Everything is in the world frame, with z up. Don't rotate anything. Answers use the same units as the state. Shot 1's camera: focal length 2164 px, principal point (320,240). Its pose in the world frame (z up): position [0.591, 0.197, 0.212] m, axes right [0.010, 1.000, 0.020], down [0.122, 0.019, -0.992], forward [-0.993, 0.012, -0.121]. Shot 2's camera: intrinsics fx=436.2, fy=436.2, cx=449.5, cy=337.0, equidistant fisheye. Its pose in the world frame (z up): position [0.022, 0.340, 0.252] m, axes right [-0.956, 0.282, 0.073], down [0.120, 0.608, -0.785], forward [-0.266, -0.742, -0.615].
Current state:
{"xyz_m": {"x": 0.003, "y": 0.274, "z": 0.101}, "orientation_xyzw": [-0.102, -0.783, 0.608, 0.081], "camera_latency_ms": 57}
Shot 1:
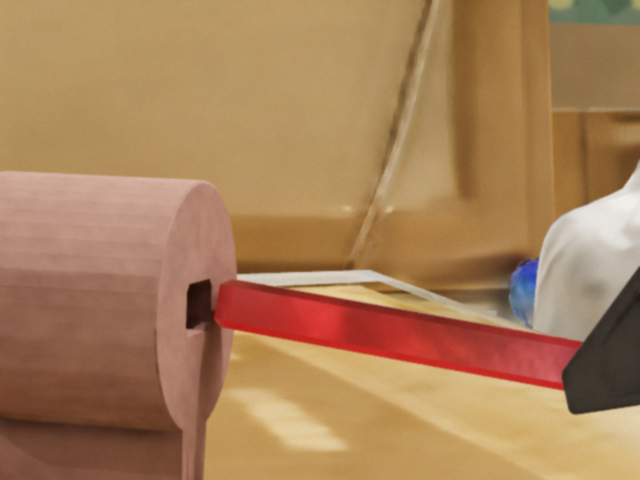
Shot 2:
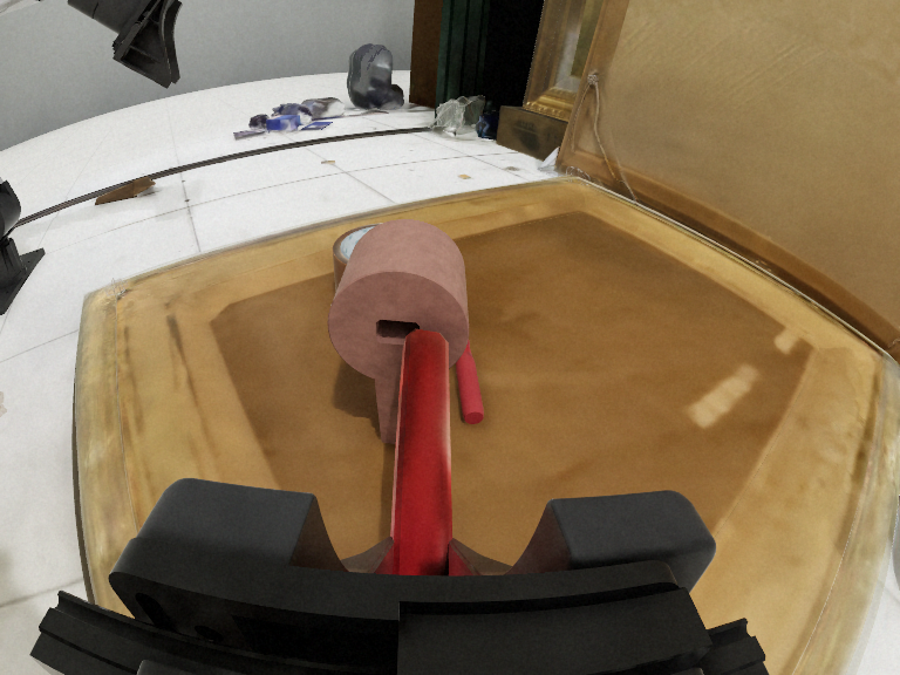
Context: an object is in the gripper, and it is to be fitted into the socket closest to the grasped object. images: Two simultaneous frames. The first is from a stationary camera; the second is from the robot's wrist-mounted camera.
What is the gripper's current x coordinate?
0.003 m
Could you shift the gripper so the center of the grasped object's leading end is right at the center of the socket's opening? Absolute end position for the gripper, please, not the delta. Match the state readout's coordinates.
{"x": 0.016, "y": 0.268, "z": 0.101}
